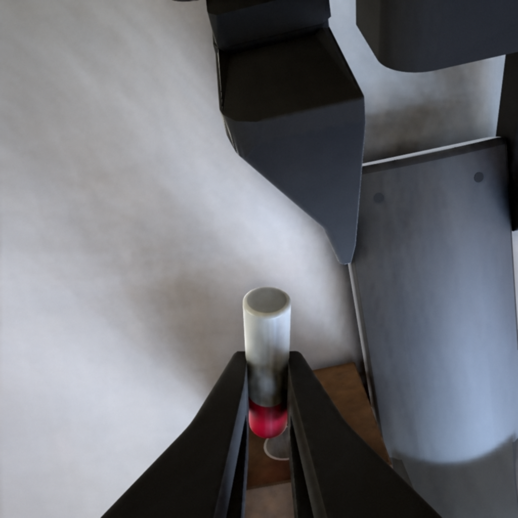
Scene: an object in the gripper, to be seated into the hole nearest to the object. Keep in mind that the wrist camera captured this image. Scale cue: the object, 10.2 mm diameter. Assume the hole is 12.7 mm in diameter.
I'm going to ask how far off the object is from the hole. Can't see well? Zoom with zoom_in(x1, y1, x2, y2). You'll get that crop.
zoom_in(130, 298, 350, 518)
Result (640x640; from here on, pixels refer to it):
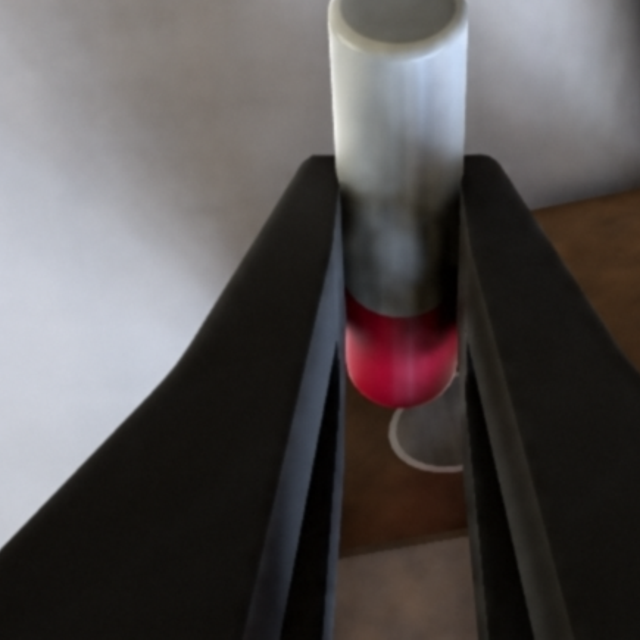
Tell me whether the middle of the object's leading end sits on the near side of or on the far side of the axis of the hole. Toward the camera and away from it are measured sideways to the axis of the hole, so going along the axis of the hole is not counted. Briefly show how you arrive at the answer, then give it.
Leading end at (401, 368), hole at (461, 418)
Gap along the axis ≈ 6.5 mm
Pushed straight in, it lands at (418, 426)
Its miss has a component of 4.5 px to the far side
Scale that way ≈ 6.85 px/mm
Offset = 4.5 / 6.85 = 0.7 mm
Answer: Far side
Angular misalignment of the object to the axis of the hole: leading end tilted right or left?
Left
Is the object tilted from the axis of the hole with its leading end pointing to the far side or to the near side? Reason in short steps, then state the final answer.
If it were straight, the object would be seen about 56° from end-on
It's seen about 34° from end-on
Its tail end leans 56 - 34 = 22° to the near side, so its leading end points to the far side
Answer: Far side
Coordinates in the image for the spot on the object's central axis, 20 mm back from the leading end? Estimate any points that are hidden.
(400, 225)
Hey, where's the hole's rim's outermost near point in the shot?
(474, 462)
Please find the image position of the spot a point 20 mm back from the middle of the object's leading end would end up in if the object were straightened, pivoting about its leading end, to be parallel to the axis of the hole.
(348, 178)
